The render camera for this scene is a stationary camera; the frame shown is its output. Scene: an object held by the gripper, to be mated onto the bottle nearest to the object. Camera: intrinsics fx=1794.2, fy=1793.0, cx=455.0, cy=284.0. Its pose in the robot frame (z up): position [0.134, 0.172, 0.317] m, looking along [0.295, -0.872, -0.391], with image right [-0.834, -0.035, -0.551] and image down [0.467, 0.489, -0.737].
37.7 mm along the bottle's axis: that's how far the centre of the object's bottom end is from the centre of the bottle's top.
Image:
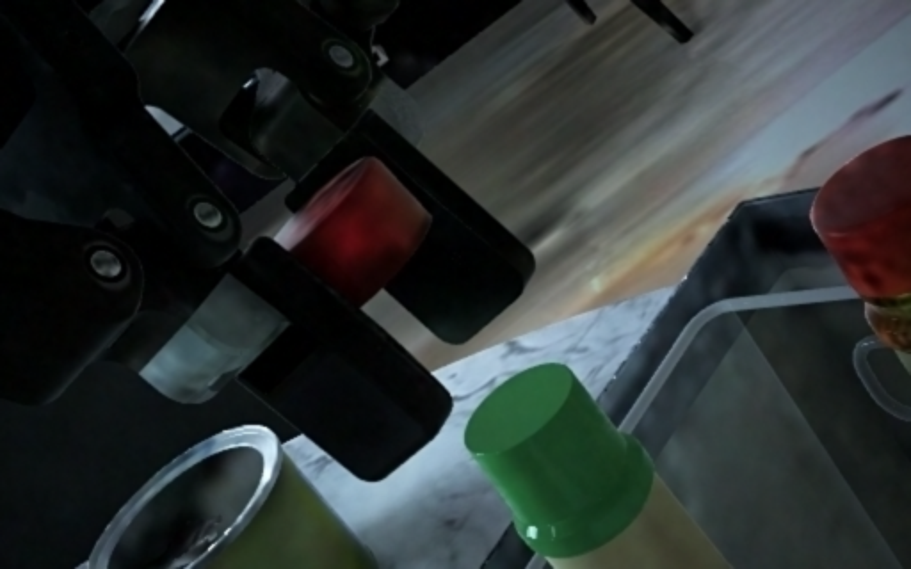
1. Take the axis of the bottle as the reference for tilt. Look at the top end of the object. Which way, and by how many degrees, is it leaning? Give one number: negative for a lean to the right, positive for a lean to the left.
+7.3°

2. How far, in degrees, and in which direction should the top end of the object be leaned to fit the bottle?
7.3° to the right

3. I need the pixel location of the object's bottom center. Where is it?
(373, 272)

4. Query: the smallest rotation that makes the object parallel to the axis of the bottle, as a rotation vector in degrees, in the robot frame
[-6, -10, 0]

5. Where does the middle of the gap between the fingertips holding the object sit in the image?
(458, 371)

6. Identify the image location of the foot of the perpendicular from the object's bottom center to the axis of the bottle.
(386, 234)

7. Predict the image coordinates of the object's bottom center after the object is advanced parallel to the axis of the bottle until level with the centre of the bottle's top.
(508, 449)

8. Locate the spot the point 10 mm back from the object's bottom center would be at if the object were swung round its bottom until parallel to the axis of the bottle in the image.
(334, 222)

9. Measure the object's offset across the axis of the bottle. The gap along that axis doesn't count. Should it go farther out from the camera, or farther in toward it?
Farther out from the camera, 10 mm.

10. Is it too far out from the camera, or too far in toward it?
Too far in toward the camera, 10 mm.

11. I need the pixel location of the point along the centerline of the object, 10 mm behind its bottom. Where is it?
(326, 226)

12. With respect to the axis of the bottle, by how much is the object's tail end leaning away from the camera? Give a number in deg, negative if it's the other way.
8.7

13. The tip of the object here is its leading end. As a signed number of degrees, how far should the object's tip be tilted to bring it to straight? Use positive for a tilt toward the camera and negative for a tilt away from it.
-8.7°

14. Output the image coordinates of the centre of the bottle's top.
(517, 407)

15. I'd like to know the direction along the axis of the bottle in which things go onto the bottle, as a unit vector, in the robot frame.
[0.00, 0.00, -1.00]
